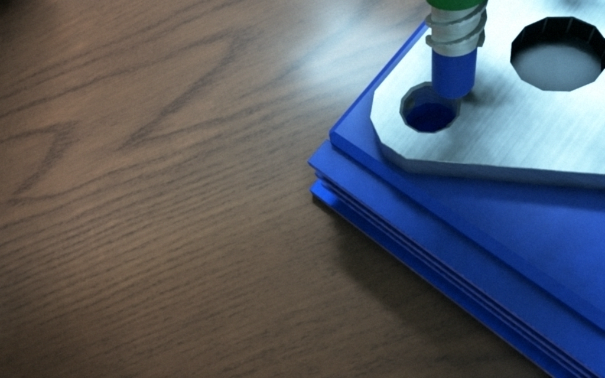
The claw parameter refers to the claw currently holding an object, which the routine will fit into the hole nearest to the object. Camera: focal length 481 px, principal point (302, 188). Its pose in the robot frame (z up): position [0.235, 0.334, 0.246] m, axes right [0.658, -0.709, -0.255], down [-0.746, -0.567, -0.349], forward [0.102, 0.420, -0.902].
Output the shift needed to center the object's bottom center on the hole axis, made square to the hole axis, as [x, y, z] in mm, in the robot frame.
[-9.4, 3.6, 0.0]
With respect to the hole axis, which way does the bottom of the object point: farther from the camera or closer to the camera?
closer
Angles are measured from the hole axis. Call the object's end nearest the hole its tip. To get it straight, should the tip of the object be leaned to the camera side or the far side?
Lean it 19° to the far side.
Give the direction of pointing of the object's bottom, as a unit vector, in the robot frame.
[-0.26, -0.19, -0.95]
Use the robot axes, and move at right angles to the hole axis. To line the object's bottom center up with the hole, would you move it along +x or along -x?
-x
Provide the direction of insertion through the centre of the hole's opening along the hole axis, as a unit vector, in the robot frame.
[0.00, 0.00, -1.00]
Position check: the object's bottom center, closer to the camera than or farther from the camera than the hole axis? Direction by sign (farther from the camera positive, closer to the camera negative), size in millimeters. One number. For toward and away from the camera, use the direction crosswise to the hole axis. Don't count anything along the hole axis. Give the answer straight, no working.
5.4
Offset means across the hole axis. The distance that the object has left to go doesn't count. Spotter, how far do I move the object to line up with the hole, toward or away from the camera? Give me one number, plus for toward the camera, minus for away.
+5.4 mm
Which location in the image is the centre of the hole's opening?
(429, 106)
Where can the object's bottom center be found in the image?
(452, 88)
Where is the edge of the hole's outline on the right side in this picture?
(459, 105)
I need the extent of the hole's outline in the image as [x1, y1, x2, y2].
[401, 82, 458, 131]
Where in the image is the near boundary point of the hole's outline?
(429, 132)
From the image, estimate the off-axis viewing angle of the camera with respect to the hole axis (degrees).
30
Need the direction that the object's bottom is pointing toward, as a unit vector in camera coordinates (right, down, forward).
[0.20, 0.63, 0.75]
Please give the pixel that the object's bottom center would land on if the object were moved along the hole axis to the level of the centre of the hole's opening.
(452, 93)
